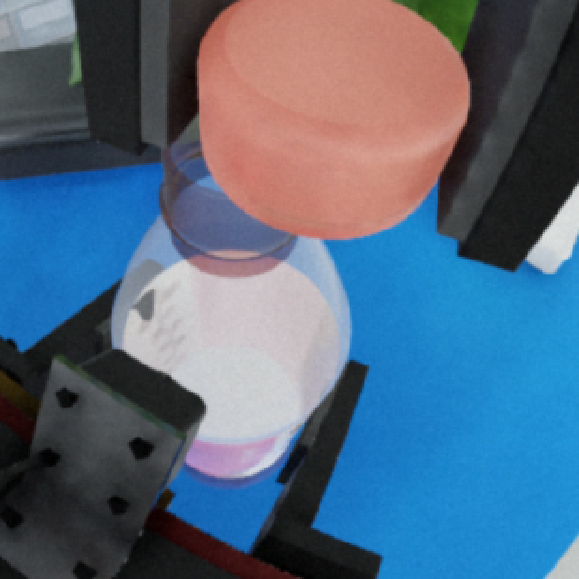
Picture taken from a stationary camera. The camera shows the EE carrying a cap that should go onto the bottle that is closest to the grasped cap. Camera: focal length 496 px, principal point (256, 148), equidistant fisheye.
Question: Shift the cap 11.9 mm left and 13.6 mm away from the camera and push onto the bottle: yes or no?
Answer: Yes. It's already straight, so go ahead.

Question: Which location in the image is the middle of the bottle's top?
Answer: (237, 141)

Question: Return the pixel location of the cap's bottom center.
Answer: (321, 141)

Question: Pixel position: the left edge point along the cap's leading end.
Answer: (203, 128)

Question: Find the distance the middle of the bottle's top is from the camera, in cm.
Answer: 8.2 cm

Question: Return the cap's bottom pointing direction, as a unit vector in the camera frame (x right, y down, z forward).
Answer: [-0.06, 0.68, 0.73]

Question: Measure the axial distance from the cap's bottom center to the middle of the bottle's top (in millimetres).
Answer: 15.2

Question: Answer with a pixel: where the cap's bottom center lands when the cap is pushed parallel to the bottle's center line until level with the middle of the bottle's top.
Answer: (305, 214)
